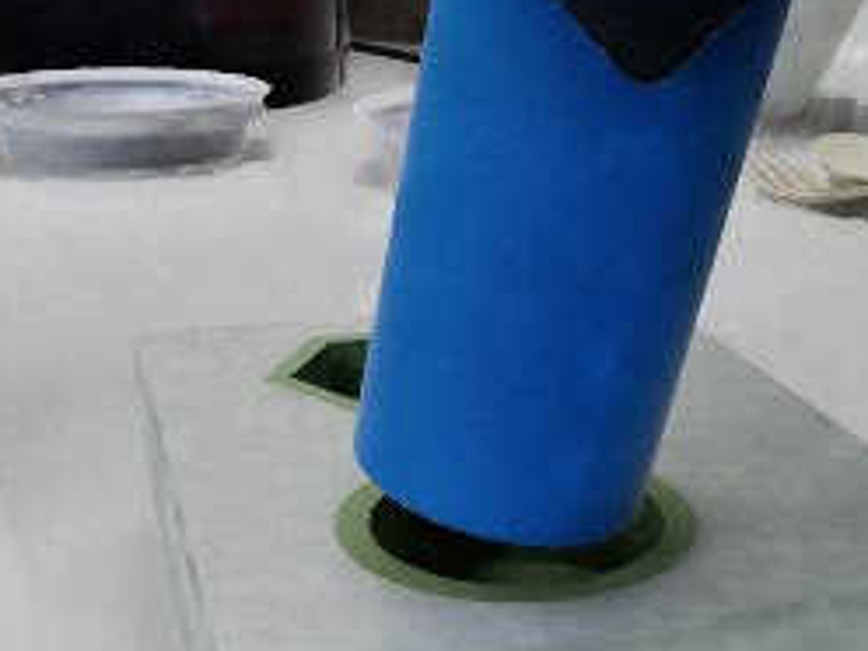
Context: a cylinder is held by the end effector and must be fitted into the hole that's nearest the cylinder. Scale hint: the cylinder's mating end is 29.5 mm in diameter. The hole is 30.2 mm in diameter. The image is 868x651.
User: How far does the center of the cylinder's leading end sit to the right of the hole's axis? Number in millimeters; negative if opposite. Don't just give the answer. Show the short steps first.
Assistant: Leading end at [499, 471], hole at [518, 517]
Gap along the axis ≈ 5.3 mm
Pushed straight in, it lands at [499, 519]
Its miss has a component of 18.5 px to the left
Scale that way ≈ 9.83 px/mm
Offset = 18.5 / 9.83 = 1.9 mm
Answer: -1.9
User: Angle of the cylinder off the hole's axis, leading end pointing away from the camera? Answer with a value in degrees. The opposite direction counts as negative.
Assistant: +4
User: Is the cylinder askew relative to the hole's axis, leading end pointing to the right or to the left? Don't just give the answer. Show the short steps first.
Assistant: Leading end at [499, 471]
30 mm back along its center line: [570, 179]
If it were straight, that would be at [495, 164]
The difference has a component of 74.4 px to the right
At about 11.14 px/mm, that's 74.4 / 11.14 = 6.7 mm
Its rear end leans asin(6.7 / 30) = 13° that way, so its leading end points to the left
Answer: Left
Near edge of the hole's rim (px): [519, 585]
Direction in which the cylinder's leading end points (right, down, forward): [-0.26, 0.84, 0.48]
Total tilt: 13°
